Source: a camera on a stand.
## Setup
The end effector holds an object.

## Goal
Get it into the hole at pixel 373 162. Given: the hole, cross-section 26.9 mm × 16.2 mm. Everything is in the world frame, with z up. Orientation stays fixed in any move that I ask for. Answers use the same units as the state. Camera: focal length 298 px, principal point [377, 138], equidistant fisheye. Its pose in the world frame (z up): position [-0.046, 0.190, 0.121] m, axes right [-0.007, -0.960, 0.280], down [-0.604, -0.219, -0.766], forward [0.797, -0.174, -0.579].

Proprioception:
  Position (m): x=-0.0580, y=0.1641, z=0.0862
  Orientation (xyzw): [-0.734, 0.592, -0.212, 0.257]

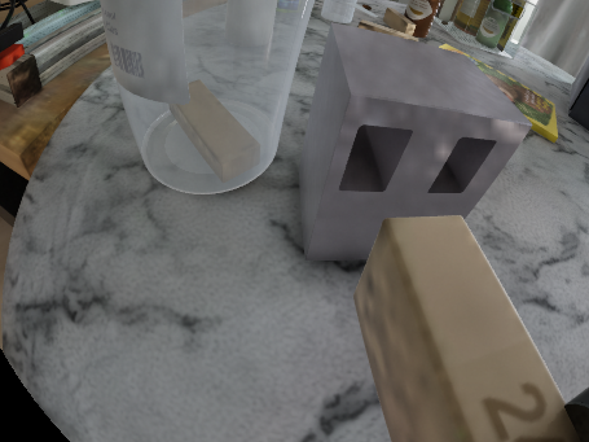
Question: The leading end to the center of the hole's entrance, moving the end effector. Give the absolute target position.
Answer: x=-0.0185, y=0.1661, z=0.0740
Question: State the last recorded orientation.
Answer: [-0.734, 0.592, -0.212, 0.257]
